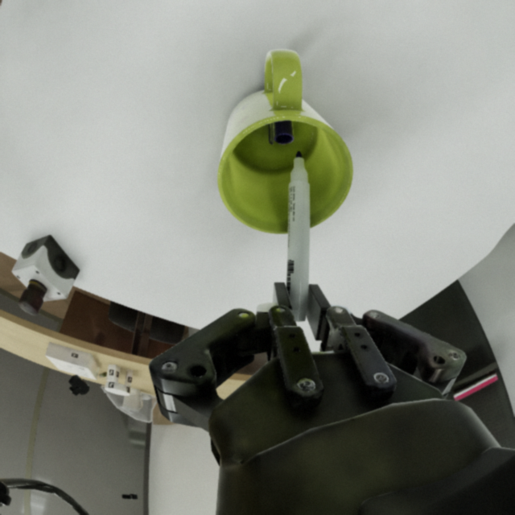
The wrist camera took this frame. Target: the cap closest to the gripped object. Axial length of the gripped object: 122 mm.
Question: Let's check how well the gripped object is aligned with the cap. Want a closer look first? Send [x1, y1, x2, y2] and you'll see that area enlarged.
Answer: [250, 100, 350, 200]
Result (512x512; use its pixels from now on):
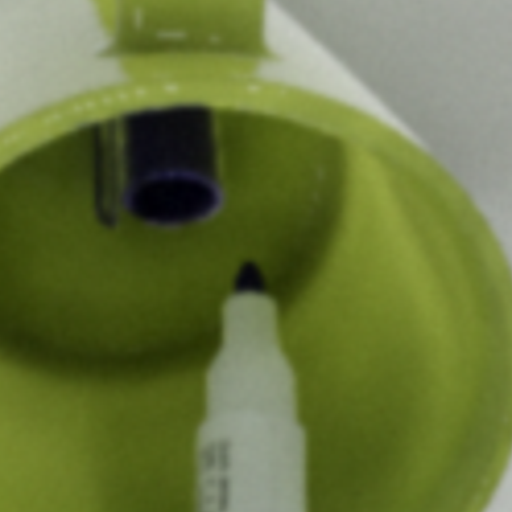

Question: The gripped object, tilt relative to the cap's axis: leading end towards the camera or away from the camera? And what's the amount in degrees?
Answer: 0.9° away

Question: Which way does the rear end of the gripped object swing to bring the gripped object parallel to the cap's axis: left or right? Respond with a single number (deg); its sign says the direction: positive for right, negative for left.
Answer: 3.8

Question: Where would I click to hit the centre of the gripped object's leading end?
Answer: (249, 261)

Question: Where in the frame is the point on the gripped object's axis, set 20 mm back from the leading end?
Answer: (250, 380)

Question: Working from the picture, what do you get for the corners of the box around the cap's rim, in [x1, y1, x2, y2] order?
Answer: [129, 177, 217, 224]

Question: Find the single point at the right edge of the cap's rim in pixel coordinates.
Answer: (217, 198)

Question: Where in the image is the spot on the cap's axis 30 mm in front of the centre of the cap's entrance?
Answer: (186, 374)

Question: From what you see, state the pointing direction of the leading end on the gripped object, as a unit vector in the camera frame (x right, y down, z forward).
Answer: [0.05, -0.99, 0.14]

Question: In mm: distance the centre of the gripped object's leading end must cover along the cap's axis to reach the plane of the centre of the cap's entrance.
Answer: 11.5 mm

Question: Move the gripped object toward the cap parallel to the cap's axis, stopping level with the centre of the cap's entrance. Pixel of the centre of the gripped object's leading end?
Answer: (242, 198)
